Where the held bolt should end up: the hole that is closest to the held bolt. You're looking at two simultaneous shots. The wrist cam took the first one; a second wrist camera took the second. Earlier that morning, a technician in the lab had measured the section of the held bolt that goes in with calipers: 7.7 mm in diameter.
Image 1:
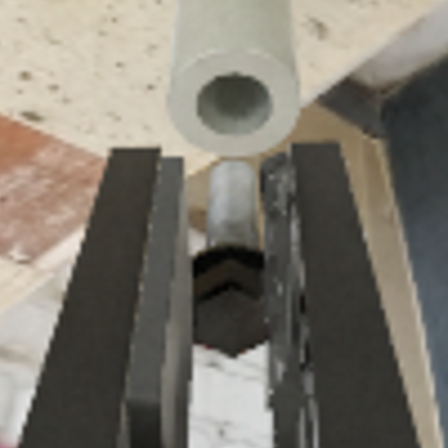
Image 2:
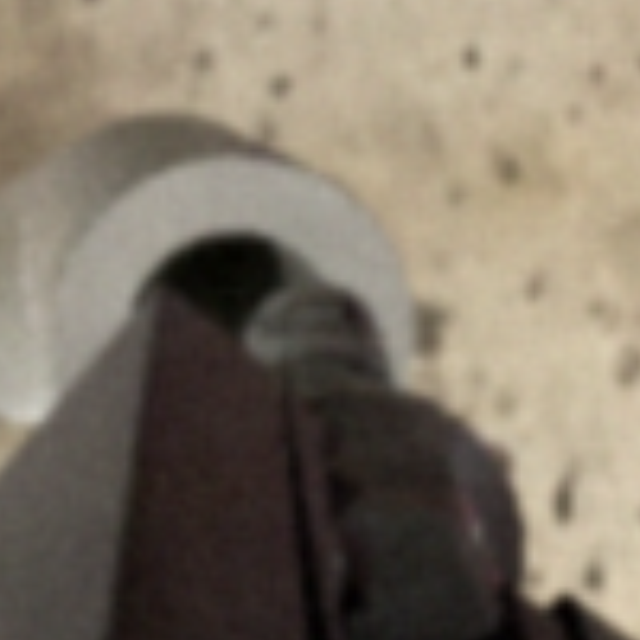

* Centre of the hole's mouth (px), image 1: (234, 105)
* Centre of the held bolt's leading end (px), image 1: (233, 181)
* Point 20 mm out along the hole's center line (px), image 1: (235, 179)
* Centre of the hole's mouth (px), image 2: (234, 338)
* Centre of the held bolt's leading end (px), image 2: (312, 347)
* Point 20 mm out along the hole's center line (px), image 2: (283, 392)
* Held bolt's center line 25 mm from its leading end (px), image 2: (342, 506)
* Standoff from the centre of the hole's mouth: 17 mm
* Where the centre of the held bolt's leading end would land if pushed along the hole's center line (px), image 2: (267, 305)
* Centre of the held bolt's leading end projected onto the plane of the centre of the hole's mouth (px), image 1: (232, 118)
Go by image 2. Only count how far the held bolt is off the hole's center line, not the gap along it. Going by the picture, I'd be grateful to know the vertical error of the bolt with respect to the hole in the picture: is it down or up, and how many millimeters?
Up, 2 mm
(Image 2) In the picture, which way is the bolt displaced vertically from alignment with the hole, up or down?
Up
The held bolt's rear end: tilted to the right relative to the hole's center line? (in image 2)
No
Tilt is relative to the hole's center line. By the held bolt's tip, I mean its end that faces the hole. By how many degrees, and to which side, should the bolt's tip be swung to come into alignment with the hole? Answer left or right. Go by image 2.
6.3 degrees, left
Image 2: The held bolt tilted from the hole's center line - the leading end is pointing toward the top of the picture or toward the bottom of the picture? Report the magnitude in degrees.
Up, 8.3 degrees
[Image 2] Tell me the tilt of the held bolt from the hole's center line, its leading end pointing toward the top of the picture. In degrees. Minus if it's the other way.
8.3
